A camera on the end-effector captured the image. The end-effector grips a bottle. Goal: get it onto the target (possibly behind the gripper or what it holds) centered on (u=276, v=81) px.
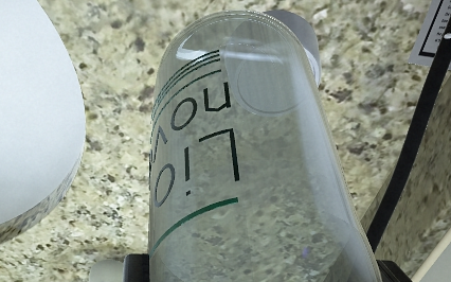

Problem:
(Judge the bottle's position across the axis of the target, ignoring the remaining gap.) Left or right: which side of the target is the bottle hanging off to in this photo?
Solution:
left
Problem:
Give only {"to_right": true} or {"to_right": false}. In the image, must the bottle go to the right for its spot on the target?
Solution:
{"to_right": true}
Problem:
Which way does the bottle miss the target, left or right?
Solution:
left
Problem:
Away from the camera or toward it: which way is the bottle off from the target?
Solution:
toward
